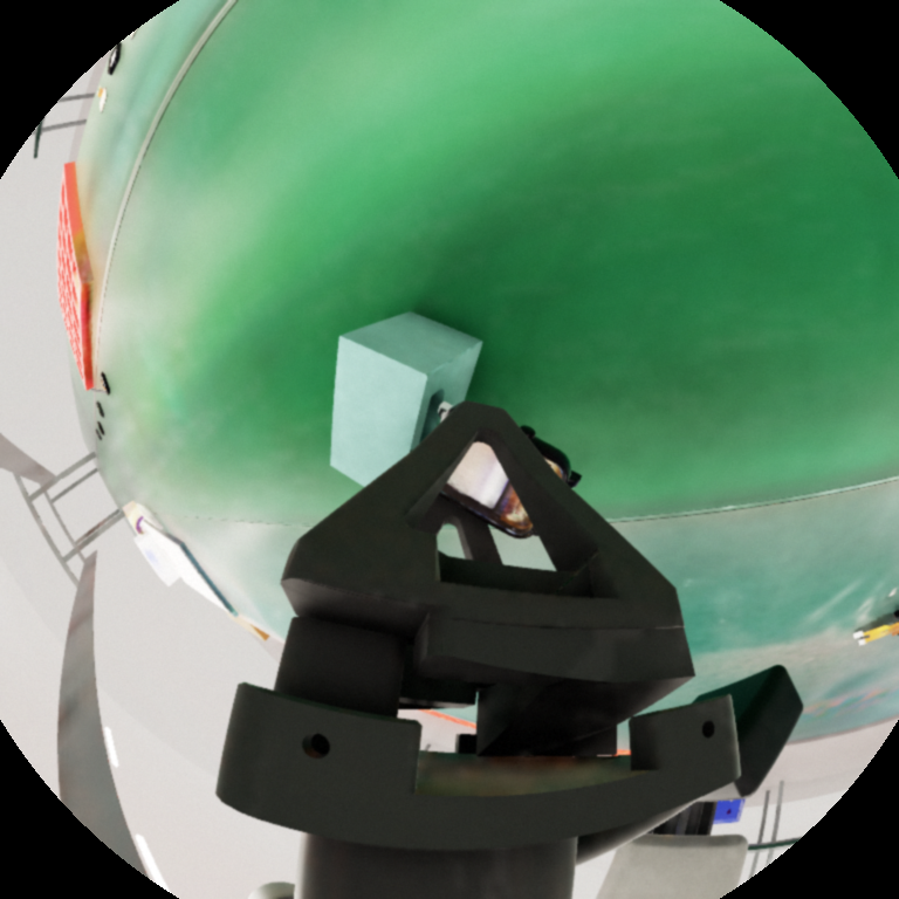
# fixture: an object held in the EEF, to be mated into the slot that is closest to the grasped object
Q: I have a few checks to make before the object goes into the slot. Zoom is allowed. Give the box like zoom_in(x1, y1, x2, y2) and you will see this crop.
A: zoom_in(340, 350, 550, 560)
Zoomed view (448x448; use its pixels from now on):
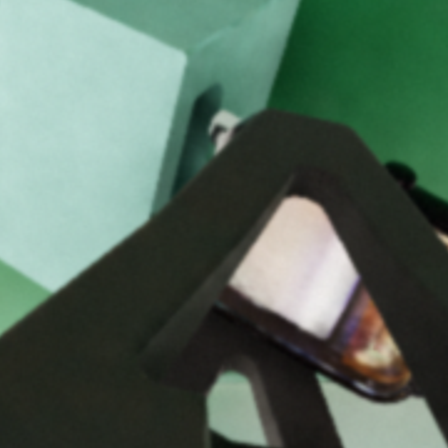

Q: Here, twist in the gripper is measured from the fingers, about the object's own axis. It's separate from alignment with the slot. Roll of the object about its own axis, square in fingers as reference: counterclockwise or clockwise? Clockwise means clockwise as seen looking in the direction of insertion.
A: Clockwise

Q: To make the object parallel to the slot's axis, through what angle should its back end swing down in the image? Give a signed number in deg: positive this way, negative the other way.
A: -1

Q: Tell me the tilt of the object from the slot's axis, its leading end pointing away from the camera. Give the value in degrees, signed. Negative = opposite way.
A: 0

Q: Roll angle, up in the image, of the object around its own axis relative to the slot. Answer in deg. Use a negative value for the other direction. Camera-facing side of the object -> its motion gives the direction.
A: 3

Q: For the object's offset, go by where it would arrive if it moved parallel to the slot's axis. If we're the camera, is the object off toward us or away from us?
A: toward us

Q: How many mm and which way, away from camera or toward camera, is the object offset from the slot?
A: 5.0 mm toward the camera.

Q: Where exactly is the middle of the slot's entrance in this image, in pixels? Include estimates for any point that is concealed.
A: (187, 181)

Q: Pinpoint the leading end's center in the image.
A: (193, 184)

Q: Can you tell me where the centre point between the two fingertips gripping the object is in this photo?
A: (272, 216)

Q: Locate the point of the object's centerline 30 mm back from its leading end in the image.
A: (351, 272)

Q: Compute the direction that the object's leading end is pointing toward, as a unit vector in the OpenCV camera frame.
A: [-0.85, -0.47, 0.23]

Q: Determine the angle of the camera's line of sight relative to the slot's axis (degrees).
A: 73°

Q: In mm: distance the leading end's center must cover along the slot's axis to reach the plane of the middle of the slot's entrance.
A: 2.6 mm

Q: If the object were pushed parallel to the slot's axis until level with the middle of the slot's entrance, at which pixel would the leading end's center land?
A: (179, 177)
